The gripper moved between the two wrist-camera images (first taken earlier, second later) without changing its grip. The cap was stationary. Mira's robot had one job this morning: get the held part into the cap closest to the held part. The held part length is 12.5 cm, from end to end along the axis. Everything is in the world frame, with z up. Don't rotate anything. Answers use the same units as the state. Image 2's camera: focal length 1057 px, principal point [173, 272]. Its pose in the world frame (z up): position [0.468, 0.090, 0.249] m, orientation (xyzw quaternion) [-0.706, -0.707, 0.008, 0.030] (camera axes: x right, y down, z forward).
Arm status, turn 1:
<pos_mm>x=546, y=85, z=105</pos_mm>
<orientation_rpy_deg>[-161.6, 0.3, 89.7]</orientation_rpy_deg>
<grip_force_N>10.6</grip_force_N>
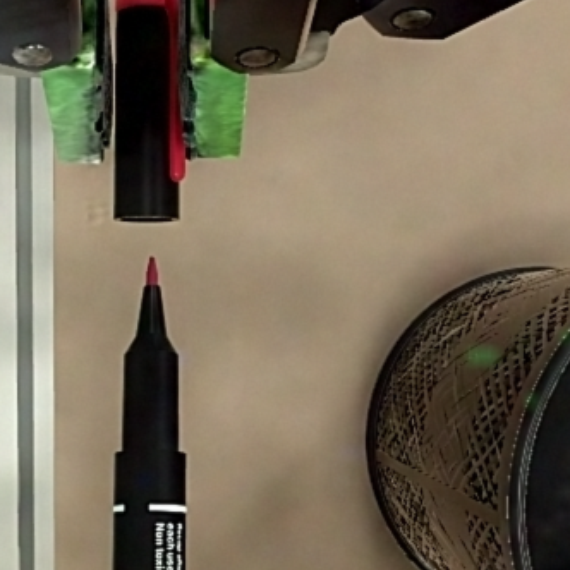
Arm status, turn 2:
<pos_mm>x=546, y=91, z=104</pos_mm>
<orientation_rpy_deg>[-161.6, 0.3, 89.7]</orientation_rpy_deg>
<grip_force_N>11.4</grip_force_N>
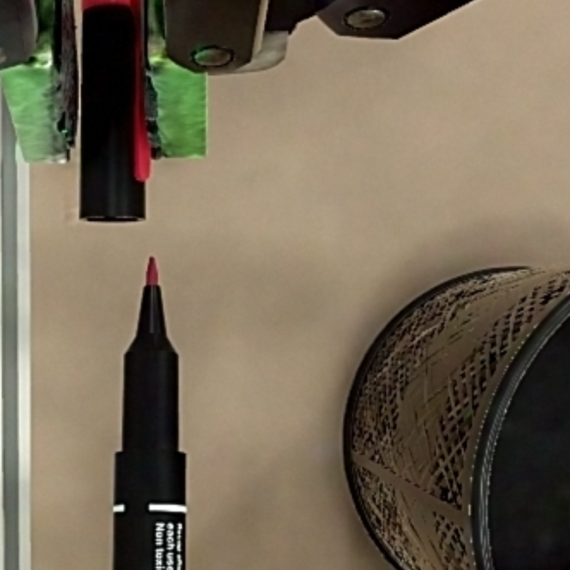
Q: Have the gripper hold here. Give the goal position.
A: x=546, y=91, z=104
